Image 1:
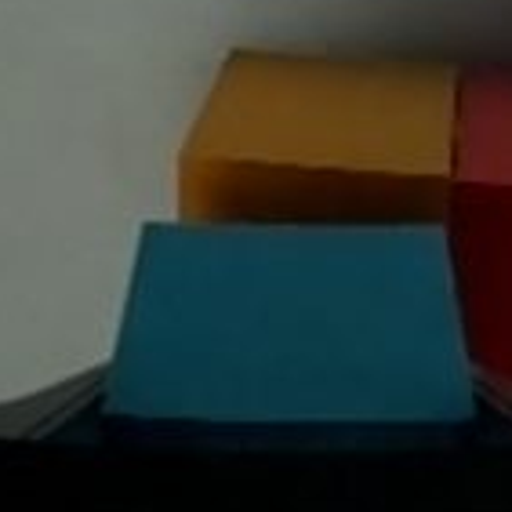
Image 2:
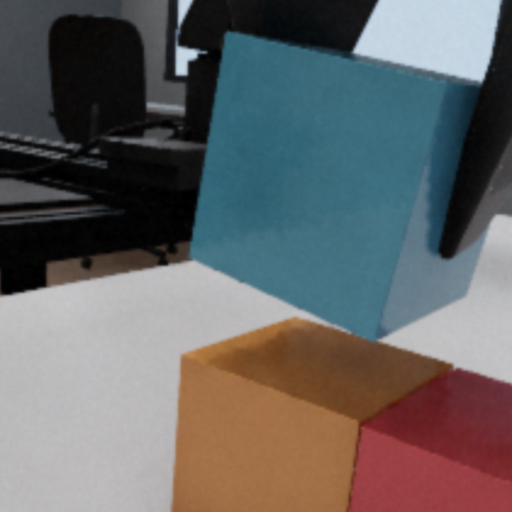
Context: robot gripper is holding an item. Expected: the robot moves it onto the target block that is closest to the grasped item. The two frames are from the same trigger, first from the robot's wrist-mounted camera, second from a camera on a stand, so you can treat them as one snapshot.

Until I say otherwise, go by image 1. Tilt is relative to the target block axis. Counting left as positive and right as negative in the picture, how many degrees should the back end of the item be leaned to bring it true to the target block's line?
8°
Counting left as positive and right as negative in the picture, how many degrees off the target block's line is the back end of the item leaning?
-8°
